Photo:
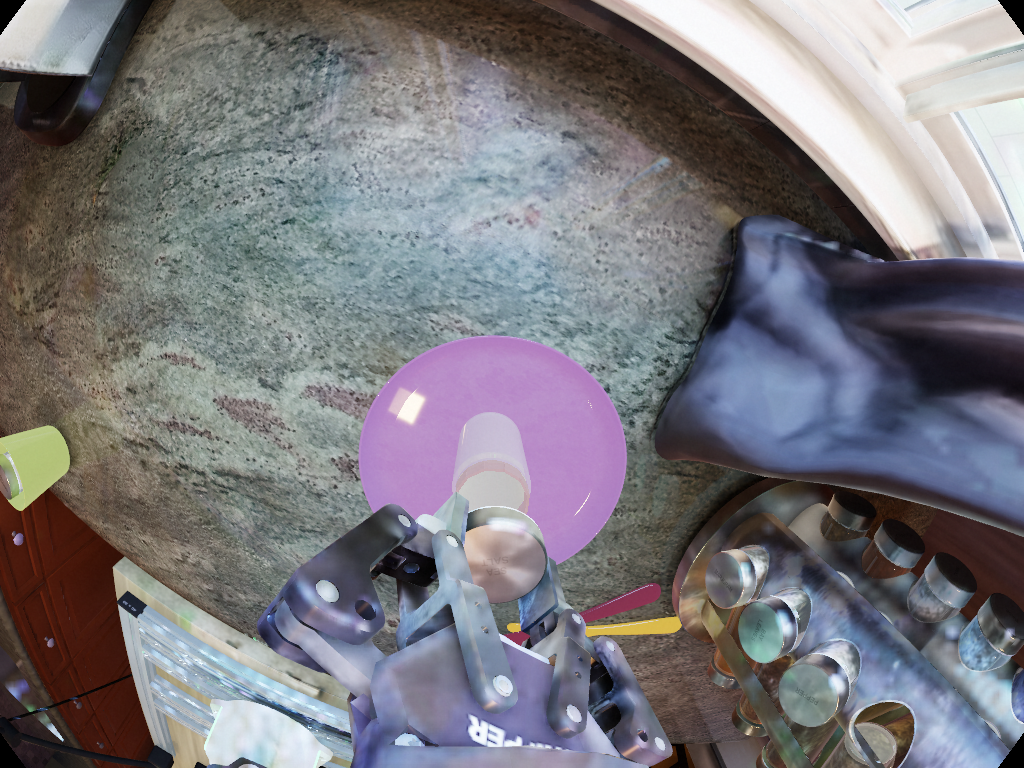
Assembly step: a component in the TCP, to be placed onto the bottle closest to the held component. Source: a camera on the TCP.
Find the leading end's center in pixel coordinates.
(494,548)
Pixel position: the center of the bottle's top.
(492,502)
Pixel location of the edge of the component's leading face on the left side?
(444,549)
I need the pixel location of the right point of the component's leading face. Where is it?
(543,545)
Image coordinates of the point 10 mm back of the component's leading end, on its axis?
(495,561)
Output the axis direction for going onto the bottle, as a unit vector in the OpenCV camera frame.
[-0.06, -0.23, 0.97]
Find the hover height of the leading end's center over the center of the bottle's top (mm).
32.1 mm
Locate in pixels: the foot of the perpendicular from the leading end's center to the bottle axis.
(493,536)
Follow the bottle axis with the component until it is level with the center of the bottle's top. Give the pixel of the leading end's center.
(492,512)
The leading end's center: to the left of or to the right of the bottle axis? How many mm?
right, 0.3 mm
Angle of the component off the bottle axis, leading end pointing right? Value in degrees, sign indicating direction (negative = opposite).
-1
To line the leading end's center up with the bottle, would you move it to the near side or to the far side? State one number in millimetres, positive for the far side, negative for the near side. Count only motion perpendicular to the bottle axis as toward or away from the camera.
-6.3
